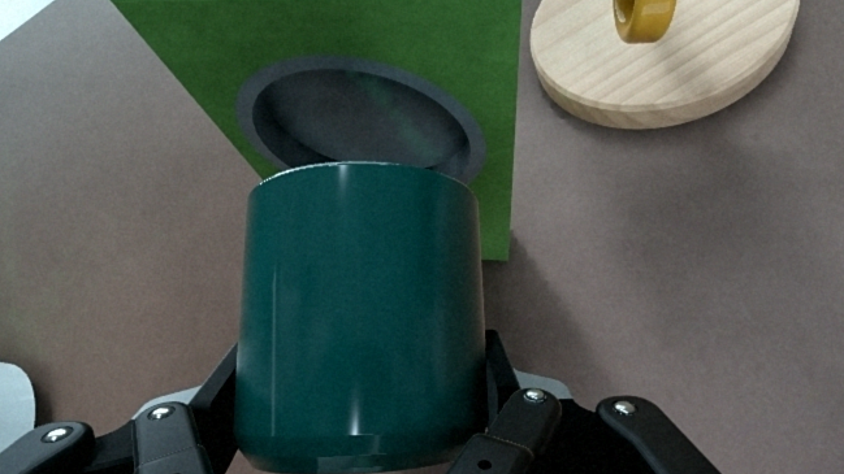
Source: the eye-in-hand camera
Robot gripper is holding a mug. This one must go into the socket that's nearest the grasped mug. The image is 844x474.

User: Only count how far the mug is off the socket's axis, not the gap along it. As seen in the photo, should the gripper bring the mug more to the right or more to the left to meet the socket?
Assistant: It should bring it more to the left.
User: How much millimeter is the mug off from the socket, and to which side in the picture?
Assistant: 5.1 mm to the right
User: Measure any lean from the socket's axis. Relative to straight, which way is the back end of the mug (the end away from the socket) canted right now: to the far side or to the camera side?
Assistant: Far side
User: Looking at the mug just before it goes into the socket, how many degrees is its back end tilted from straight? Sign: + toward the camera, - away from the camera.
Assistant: -5.0°
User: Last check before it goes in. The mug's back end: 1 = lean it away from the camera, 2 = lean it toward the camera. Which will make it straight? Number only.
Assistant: 2
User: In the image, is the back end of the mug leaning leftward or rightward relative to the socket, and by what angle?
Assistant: Rightward, 10.0°
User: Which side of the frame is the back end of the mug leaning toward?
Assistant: Right
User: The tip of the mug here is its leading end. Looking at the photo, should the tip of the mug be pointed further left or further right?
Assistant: It should be pointed further right.
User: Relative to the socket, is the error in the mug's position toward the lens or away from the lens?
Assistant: Toward the lens
